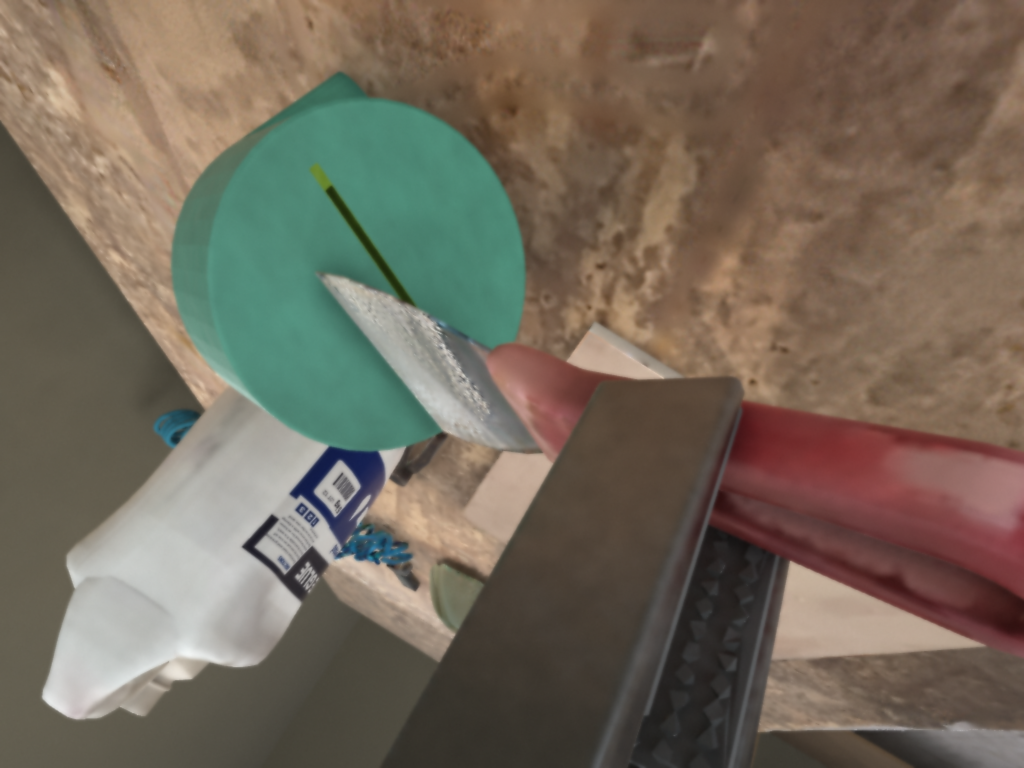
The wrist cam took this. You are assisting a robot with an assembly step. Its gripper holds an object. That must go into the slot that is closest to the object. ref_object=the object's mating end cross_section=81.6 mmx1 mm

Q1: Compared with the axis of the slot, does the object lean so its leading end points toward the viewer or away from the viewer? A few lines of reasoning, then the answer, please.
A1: If it were straight, the object would be seen about 29° from end-on
It's seen about 26° from end-on
Its back end leans 29 - 26 = 3° toward the viewer, so its leading end points away from the viewer
=> Away
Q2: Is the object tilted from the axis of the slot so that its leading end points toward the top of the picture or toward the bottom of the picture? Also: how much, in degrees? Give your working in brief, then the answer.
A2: Leading end at (386, 358)
50 mm back along its center line: (454, 381)
If it were straight, that would be at (461, 384)
The difference has a component of 1.9 px toward the top of the picture
At about 3.2 px/mm, that's 1.9 / 3.2 = 0.6 mm
Its back end leans asin(0.6 / 50) = 1° that way, so its leading end points toward the bottom of the picture
=> 1° down
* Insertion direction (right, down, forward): [-0.64, -0.19, 0.75]
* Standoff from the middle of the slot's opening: 3.7 mm
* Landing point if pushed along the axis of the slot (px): (381, 357)
